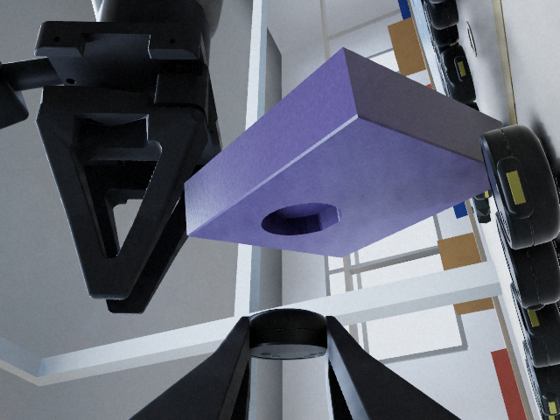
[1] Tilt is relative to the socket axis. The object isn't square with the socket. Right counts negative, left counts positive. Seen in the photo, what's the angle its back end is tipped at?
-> 6°
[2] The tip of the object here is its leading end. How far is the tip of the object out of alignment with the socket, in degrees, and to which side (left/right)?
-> 6 degrees, right
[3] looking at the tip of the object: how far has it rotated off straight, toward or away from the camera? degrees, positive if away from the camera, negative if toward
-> +2°
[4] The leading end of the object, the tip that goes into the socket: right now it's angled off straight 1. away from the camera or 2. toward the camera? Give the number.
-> 1
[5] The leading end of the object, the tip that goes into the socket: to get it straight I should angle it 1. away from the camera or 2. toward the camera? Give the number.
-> 2
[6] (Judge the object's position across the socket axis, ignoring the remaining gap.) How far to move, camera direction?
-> 7 mm away from the camera.
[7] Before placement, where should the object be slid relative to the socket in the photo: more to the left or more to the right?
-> It should be slid more to the right.
